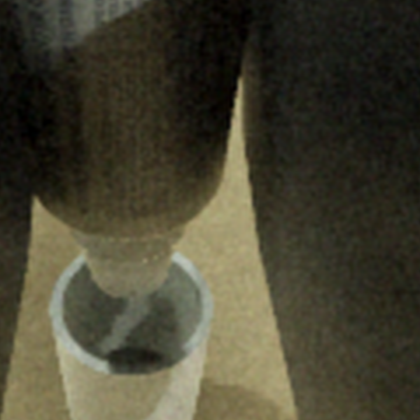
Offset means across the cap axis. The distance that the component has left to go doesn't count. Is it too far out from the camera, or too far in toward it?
Too far out from the camera, 1.8 mm.
